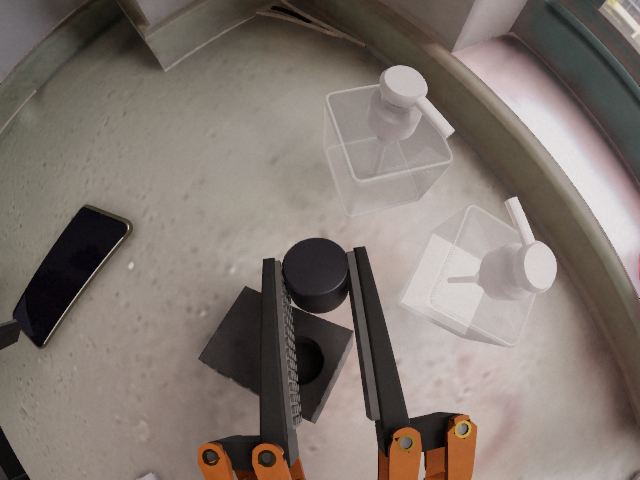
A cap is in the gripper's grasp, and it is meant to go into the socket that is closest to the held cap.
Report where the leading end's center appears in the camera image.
(318, 285)
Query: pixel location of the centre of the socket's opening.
(297, 359)
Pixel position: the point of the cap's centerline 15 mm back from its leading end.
(316, 269)
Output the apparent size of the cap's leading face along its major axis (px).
61 px
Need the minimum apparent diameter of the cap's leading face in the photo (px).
54 px
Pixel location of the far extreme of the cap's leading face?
(311, 260)
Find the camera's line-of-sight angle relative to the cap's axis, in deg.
26°
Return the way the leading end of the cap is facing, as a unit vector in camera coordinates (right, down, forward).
[0.06, 0.56, 0.83]
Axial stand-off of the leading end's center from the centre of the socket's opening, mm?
36 mm
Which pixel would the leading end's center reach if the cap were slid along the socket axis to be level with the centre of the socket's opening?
(323, 319)
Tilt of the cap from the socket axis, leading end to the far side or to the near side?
Far side
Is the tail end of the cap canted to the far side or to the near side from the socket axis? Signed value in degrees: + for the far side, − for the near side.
-4
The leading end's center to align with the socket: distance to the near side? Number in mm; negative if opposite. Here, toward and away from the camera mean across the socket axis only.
18
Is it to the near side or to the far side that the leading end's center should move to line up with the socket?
Near side
